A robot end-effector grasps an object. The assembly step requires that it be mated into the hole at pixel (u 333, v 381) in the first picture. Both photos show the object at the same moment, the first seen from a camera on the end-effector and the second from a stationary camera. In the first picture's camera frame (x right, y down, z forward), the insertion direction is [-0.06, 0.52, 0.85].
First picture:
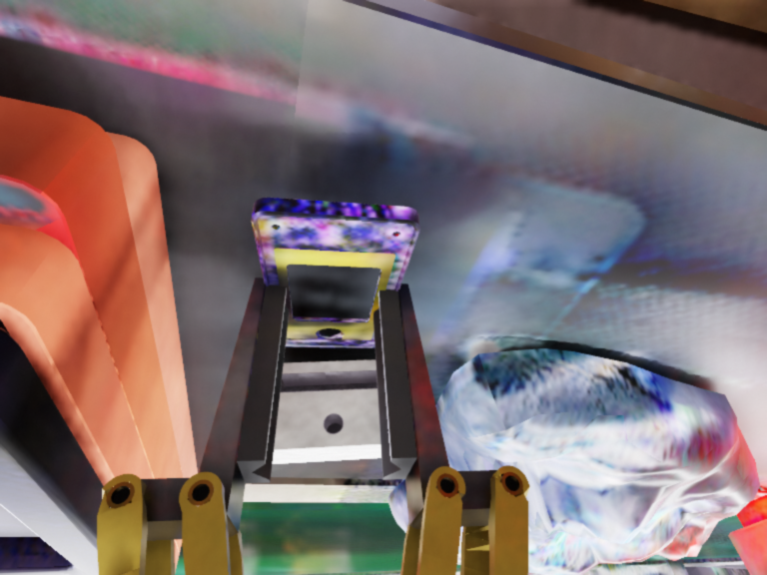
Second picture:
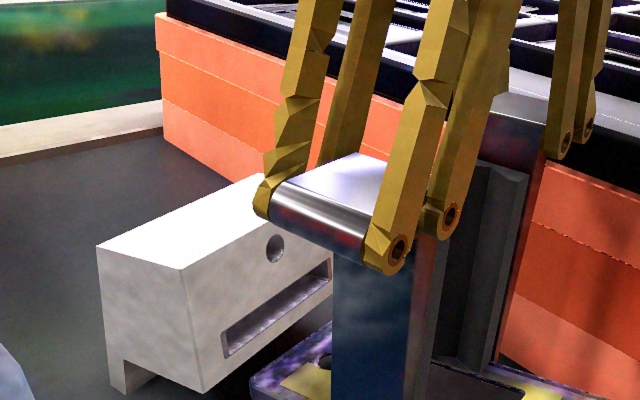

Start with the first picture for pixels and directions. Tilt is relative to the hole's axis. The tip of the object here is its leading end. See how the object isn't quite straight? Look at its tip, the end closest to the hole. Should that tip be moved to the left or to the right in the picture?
Right

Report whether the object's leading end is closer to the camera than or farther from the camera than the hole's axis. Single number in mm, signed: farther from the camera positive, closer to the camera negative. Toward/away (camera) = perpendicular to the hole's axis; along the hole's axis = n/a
+20.3

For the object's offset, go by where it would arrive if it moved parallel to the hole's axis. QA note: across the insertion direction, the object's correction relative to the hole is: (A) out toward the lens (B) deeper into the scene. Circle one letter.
A

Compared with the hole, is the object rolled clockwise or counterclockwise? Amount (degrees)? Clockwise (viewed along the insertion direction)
1 degree clockwise

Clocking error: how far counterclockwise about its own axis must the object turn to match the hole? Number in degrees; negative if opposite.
+1

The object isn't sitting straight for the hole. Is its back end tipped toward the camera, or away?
Toward
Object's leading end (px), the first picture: [329, 342]
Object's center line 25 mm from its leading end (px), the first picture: [330, 321]
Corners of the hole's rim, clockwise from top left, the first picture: [278, 374], [387, 370], [388, 387], [277, 392]
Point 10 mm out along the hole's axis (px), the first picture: [332, 374]
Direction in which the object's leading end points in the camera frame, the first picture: [-0.14, 0.50, 0.85]
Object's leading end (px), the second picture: [296, 351]
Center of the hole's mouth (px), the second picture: [282, 303]
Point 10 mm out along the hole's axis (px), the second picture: [305, 310]
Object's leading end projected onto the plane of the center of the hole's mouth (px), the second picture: [292, 350]
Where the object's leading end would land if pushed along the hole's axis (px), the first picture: [329, 343]
